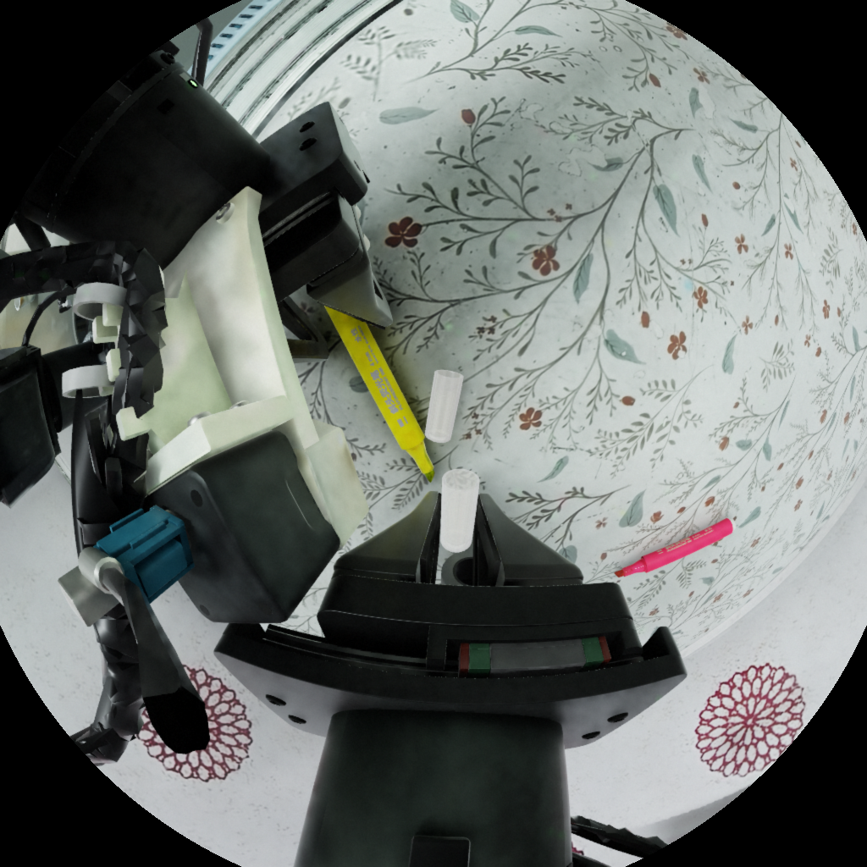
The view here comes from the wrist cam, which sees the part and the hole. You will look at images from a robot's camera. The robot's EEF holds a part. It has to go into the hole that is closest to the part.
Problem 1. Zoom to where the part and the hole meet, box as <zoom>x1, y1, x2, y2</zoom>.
<zoom>370, 430, 560, 620</zoom>
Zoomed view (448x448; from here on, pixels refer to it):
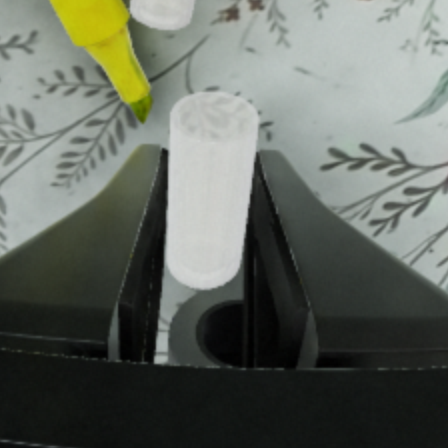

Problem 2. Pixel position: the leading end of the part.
(203, 262)

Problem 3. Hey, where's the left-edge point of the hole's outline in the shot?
(201, 330)

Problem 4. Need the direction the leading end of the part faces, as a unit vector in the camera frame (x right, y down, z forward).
[-0.01, 0.88, 0.47]

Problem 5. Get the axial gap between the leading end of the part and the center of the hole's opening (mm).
20.9 mm

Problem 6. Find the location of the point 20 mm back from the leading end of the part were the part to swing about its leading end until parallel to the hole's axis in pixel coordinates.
(209, 184)

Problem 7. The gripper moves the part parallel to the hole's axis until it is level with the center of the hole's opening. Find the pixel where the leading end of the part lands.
(197, 330)

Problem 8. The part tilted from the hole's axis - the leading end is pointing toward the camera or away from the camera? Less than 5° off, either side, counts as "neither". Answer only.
neither

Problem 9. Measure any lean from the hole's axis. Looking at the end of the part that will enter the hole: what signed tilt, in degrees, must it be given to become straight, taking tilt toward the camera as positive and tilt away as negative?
3°

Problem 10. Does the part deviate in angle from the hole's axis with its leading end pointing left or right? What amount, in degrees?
0°

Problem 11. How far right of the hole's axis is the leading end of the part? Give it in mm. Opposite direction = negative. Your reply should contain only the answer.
-10.3

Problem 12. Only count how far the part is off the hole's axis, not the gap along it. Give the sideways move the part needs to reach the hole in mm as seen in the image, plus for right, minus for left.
+10.3 mm
